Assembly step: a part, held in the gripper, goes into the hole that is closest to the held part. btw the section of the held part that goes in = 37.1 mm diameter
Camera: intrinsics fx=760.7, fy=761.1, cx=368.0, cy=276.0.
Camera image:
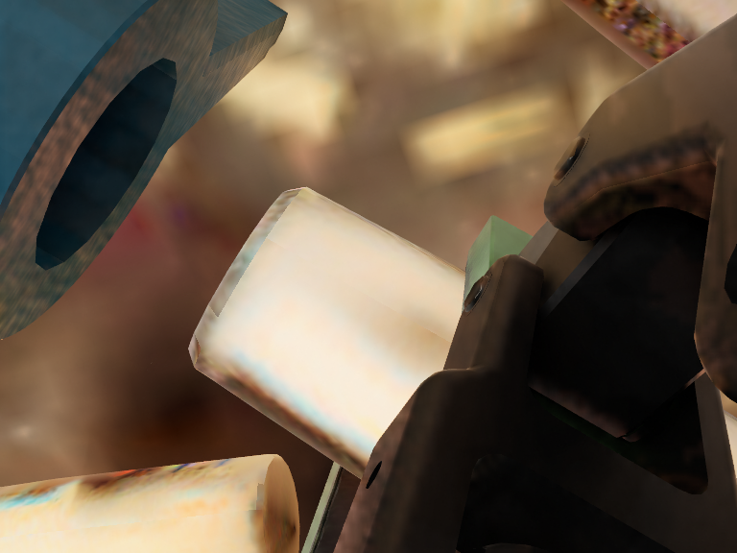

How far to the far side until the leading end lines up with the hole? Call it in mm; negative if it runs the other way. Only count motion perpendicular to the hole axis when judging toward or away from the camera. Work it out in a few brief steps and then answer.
Leading end at (239, 270), hole at (110, 165)
Gap along the axis ≈ 25.6 mm
Pushed straight in, it lands at (97, 185)
Its miss has a component of 0.8 px to the near side
Scale that way ≈ 1.65 px/mm
Offset = 0.8 / 1.65 = 0.5 mm
=> 0.5
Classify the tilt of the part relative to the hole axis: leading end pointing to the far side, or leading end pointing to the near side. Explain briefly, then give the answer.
If it were straight, the part would be seen about 88° from end-on
It's seen about 85° from end-on
Its tail end leans 88 - 85 = 3° to the near side, so its leading end points to the far side
=> far side
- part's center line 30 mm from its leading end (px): (399, 365)
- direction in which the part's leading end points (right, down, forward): [-0.86, -0.51, -0.05]
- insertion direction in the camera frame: [-0.85, -0.52, -0.10]
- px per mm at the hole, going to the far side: 1.6
